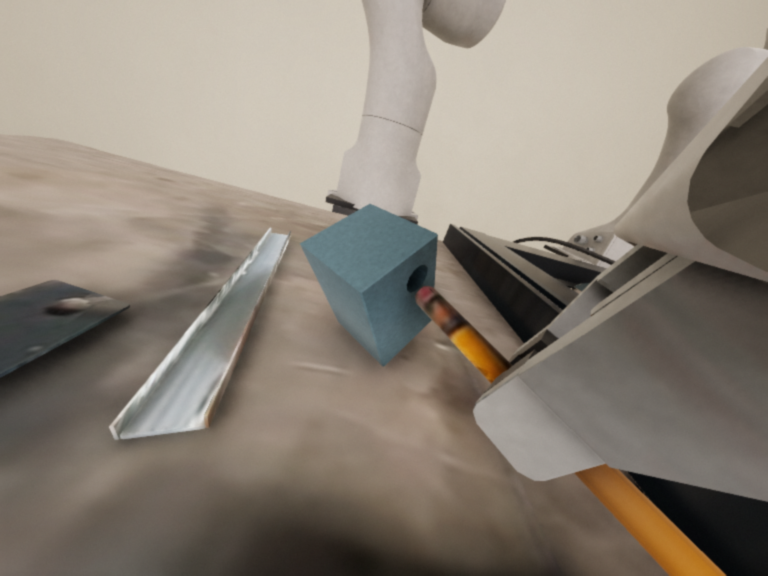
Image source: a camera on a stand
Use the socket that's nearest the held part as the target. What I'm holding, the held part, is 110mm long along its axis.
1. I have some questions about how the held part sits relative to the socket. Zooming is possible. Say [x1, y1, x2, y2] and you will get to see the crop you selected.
[380, 250, 510, 380]
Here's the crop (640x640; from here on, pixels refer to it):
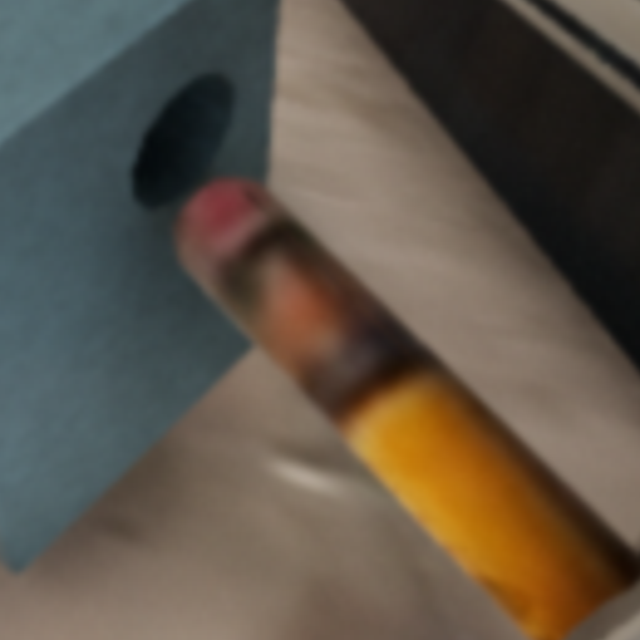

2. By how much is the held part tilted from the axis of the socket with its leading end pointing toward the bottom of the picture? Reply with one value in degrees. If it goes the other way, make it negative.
-12

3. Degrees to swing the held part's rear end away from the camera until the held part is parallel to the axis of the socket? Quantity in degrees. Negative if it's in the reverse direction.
-6

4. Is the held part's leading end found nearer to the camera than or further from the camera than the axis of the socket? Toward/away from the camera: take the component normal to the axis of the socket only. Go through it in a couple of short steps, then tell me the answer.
Leading end at (203, 205), socket at (184, 142)
Gap along the axis ≈ 3.1 mm
Pushed straight in, it lands at (170, 184)
Its miss has a component of 11.1 px further from the camera
Scale that way ≈ 6.25 px/mm
Offset = 11.1 / 6.25 = 1.8 mm
=> Further
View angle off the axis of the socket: 63°
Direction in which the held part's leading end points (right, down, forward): [-0.60, -0.68, 0.42]
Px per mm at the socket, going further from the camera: 6.4
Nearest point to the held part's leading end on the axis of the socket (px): (218, 163)
